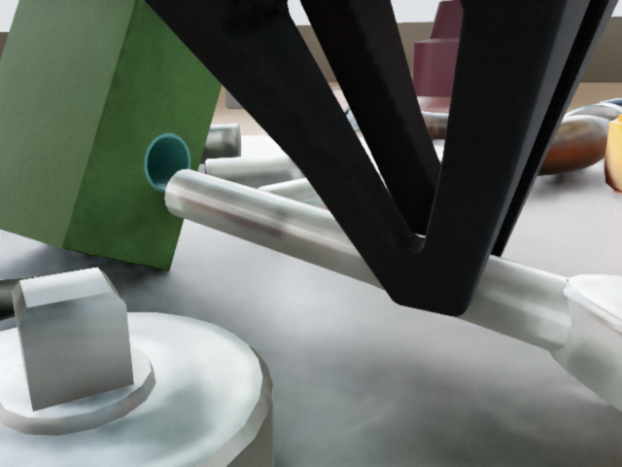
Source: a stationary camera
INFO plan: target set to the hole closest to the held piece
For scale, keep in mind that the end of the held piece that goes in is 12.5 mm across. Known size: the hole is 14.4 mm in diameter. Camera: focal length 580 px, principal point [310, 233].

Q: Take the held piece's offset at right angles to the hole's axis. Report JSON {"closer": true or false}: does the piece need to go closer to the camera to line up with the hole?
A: {"closer": false}
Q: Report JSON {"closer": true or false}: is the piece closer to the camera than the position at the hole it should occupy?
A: {"closer": true}
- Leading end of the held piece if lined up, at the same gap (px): [190, 166]
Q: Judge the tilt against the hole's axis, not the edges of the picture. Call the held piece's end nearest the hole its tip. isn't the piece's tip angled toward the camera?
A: yes
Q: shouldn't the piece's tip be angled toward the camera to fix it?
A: no
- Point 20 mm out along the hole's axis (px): [221, 171]
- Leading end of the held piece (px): [179, 191]
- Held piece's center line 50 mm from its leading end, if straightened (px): [339, 220]
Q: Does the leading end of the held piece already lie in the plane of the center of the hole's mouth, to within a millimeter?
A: No
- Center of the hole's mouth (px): [168, 163]
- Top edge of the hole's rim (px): [172, 136]
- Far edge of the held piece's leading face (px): [195, 193]
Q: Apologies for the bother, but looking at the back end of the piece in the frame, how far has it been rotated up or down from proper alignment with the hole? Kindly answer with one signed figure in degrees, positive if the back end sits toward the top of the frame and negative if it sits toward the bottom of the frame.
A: -6°
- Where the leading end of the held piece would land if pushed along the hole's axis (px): [157, 187]
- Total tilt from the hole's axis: 6°
